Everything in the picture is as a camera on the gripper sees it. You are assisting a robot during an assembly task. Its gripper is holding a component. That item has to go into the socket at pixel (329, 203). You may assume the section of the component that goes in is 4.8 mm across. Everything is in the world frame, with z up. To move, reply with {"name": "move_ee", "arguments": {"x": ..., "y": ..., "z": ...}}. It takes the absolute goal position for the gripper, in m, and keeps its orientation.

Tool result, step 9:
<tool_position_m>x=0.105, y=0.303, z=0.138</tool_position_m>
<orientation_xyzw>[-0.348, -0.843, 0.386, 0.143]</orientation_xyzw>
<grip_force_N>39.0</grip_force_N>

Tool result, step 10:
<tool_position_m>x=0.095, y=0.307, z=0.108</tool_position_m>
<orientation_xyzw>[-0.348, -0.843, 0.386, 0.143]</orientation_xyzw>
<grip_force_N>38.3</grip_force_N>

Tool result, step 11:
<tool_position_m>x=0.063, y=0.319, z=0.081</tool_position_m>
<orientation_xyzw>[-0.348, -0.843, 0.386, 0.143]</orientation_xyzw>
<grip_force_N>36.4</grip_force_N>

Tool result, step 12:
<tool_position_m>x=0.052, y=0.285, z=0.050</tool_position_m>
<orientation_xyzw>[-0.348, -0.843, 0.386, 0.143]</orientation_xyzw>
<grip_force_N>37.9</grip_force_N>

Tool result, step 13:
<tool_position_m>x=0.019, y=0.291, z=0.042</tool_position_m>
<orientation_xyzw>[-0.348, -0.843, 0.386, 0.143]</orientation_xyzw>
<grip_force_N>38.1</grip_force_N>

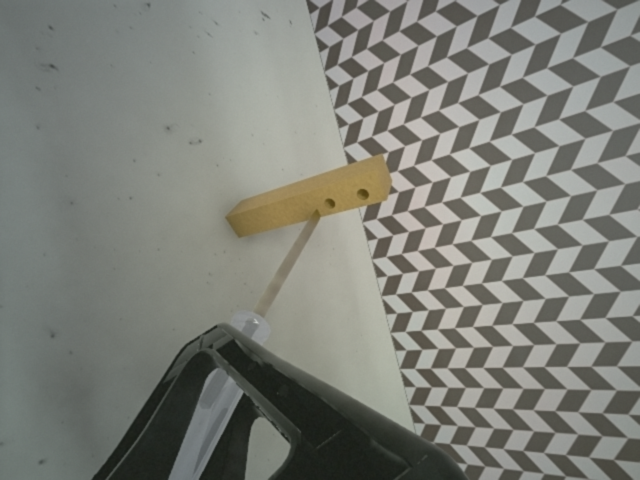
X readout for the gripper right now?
0.019
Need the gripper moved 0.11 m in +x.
{"name": "move_ee", "arguments": {"x": 0.129, "y": 0.291, "z": 0.042}}
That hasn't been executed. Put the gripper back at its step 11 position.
{"name": "move_ee", "arguments": {"x": 0.063, "y": 0.319, "z": 0.081}}
